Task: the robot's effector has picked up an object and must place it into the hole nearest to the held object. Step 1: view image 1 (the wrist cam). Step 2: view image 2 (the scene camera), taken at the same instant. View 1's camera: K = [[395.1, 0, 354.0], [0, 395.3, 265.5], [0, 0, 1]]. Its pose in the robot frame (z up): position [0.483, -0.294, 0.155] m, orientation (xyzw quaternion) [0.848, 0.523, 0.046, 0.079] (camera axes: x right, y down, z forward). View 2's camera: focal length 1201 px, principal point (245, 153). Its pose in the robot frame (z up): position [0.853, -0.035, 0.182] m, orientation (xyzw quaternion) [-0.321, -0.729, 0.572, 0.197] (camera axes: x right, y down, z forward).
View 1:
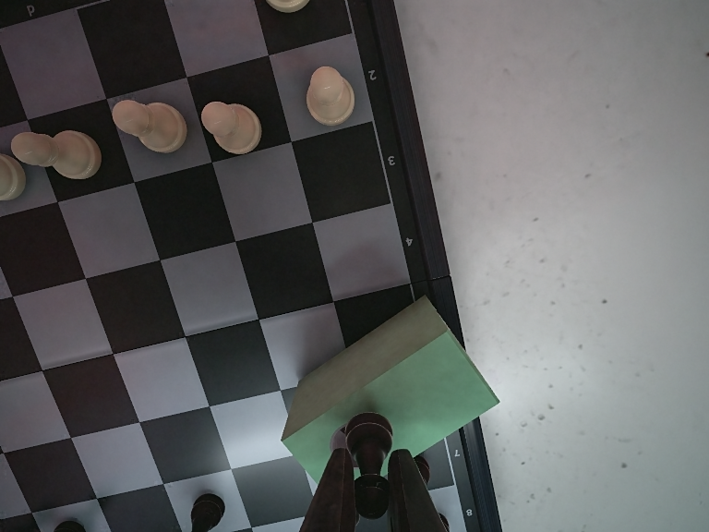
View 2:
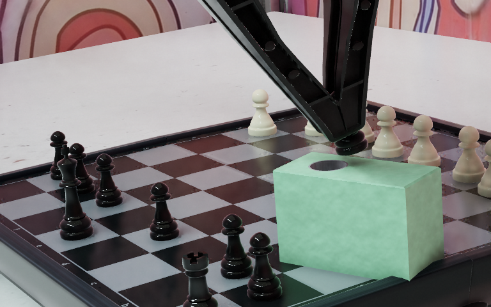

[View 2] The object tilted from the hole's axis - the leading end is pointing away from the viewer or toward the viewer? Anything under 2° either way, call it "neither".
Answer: away

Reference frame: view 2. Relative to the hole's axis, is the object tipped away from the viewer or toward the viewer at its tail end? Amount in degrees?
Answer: 4° toward

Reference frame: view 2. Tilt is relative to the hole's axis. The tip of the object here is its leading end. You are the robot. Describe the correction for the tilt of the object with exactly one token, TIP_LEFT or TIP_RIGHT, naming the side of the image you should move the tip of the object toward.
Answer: TIP_LEFT
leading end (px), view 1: (368, 429)
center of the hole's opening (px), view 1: (356, 445)
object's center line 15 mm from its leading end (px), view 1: (370, 481)
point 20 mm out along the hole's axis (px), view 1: (356, 501)
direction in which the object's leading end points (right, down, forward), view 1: [0.00, -0.39, 0.92]
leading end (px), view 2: (352, 149)
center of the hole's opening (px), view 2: (328, 165)
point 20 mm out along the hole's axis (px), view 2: (324, 112)
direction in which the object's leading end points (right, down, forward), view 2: [0.28, 0.90, 0.32]
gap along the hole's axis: 0.56 cm
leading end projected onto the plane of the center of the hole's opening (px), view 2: (353, 163)
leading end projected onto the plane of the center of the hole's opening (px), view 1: (368, 417)

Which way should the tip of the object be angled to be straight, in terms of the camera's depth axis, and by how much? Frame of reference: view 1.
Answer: Away from the camera, 12°
